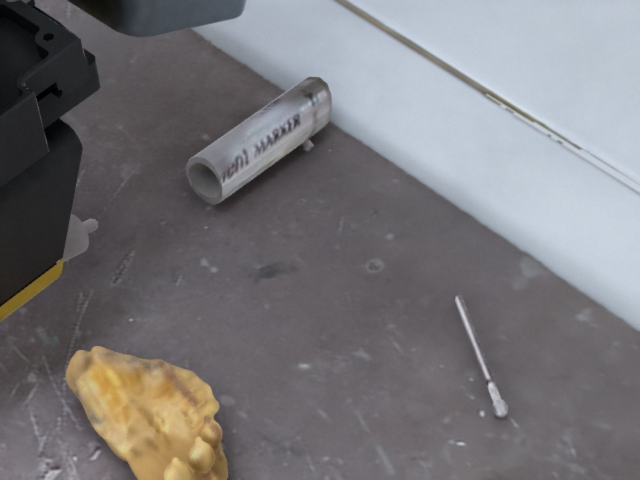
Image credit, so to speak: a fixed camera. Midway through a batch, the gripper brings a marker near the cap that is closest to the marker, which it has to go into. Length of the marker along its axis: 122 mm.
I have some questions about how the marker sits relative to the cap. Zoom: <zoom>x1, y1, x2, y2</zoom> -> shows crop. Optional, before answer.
<zoom>50, 60, 310, 320</zoom>
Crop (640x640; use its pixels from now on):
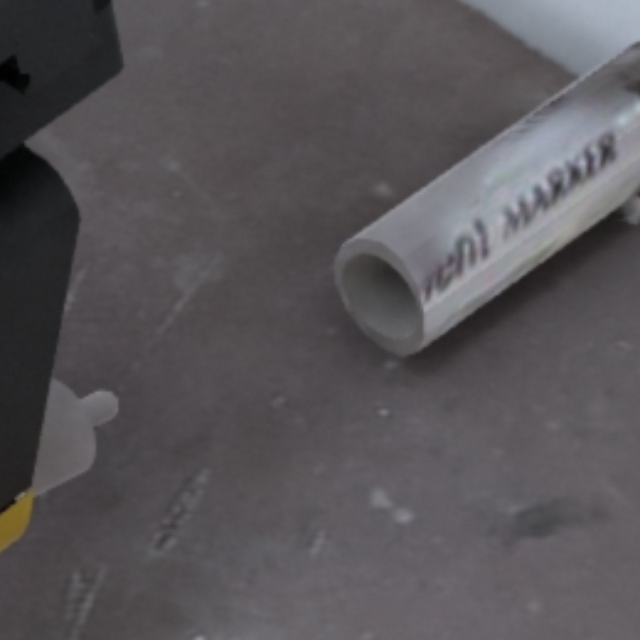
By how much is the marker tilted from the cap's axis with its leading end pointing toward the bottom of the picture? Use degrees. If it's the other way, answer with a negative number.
8
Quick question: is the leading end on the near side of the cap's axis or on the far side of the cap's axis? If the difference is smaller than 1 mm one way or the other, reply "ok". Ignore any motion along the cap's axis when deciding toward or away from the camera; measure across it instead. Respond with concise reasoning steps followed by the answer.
Leading end at (114, 400), cap at (380, 295)
Gap along the axis ≈ 35.3 mm
Pushed straight in, it lands at (354, 233)
Its miss has a component of 14.0 px to the near side
Scale that way ≈ 4.18 px/mm
Offset = 14.0 / 4.18 = 3.3 mm
=> near side
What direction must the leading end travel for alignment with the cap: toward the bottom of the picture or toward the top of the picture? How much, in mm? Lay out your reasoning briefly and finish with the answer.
Leading end at (114, 400), cap at (380, 295)
Gap along the axis ≈ 35.3 mm
Pushed straight in, it lands at (354, 233)
Its miss has a component of 65.8 px toward the top of the picture
Scale that way ≈ 9.04 px/mm
Offset = 65.8 / 9.04 = 7.3 mm
=> down, 7.3 mm
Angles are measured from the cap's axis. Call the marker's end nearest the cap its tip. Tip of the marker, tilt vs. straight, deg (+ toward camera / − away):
-10°
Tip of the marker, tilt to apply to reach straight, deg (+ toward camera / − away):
10°
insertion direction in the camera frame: [0.70, -0.52, 0.49]
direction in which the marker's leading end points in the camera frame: [0.68, -0.36, 0.64]
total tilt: 13 degrees
